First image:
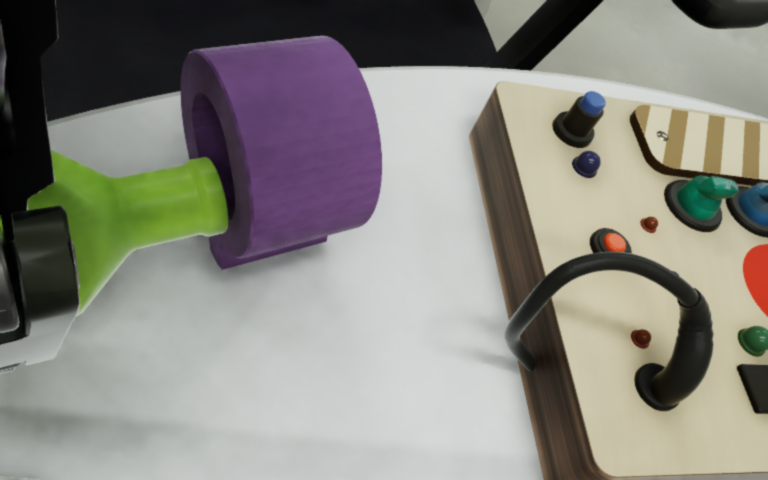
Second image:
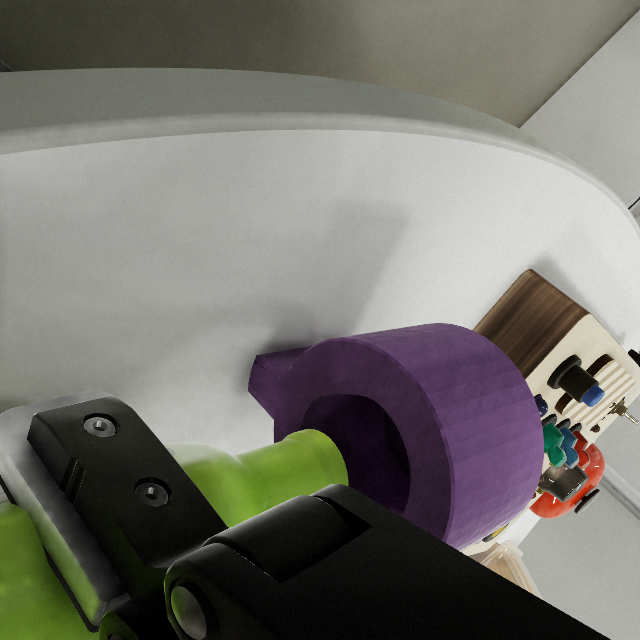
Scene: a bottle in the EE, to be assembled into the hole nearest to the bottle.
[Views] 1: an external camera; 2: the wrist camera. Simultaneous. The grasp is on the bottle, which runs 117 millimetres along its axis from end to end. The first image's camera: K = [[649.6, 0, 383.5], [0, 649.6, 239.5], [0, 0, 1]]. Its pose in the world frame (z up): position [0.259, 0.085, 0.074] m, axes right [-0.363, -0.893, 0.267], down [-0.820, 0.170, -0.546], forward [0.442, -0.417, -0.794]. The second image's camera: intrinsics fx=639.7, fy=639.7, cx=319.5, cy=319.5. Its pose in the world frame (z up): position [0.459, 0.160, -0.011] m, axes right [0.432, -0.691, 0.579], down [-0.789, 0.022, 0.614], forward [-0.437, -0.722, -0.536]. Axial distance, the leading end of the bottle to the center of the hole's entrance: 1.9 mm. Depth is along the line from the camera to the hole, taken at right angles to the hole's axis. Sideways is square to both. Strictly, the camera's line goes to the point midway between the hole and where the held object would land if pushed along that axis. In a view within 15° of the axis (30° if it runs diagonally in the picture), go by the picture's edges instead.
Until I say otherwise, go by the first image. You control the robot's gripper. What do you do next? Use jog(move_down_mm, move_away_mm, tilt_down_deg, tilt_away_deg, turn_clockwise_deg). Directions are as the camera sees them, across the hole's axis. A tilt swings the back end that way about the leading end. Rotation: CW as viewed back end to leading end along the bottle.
jog(-9.9, 1.3, 0, -1, 0)

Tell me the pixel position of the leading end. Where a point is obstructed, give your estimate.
[215, 194]

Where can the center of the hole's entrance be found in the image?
[212, 158]

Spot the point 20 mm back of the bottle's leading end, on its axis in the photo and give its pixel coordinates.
[139, 211]

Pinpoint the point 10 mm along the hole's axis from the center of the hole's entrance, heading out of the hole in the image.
[175, 165]

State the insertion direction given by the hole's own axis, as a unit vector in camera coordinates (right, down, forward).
[0.86, -0.24, 0.45]

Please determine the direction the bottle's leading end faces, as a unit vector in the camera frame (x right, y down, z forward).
[0.86, -0.24, 0.44]

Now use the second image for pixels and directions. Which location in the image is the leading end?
[318, 472]

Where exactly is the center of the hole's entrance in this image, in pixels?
[350, 460]

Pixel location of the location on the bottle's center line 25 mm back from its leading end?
[232, 500]

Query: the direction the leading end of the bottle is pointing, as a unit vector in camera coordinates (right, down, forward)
[0.73, -0.08, 0.68]

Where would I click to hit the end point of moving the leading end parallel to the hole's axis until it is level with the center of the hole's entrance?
[323, 470]

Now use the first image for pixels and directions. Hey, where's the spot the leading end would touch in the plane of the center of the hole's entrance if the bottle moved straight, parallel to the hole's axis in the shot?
[222, 193]
